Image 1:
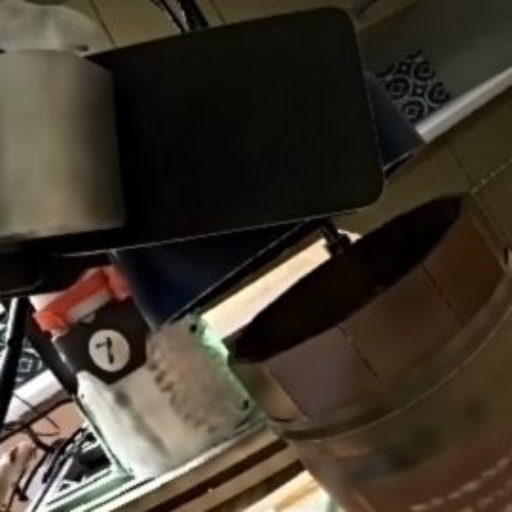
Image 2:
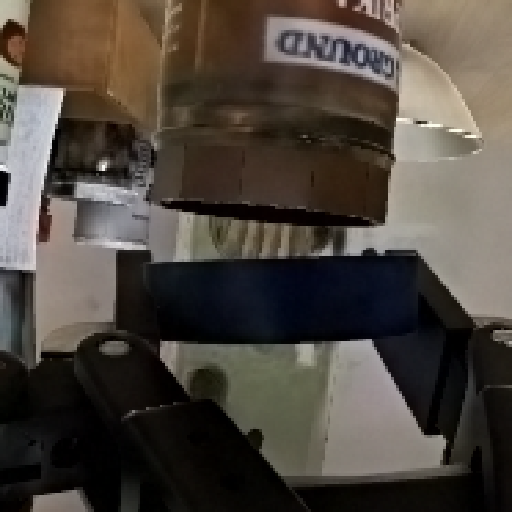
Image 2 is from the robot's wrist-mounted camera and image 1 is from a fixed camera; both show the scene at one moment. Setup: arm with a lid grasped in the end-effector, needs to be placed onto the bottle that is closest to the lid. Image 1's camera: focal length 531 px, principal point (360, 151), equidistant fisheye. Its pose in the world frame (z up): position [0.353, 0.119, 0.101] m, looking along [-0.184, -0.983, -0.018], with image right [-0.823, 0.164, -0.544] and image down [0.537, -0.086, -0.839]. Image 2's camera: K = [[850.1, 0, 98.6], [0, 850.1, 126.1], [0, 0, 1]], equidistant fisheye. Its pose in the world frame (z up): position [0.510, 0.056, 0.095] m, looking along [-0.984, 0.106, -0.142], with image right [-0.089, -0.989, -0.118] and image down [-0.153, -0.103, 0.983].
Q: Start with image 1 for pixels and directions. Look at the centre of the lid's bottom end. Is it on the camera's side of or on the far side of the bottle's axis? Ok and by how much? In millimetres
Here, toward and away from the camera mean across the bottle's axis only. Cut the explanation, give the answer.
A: far side, 3.0 mm
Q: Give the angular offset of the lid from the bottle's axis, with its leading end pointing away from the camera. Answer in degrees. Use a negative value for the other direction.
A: -7
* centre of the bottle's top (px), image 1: (344, 272)
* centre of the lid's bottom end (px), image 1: (292, 240)
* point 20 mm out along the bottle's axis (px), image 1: (271, 160)
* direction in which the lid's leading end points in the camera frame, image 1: [0.58, 0.81, -0.10]
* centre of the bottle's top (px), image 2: (267, 216)
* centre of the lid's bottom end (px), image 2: (280, 260)
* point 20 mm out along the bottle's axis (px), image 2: (255, 322)
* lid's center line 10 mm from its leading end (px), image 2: (281, 315)
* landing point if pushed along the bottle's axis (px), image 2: (285, 217)
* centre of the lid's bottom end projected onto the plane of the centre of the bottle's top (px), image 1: (321, 283)
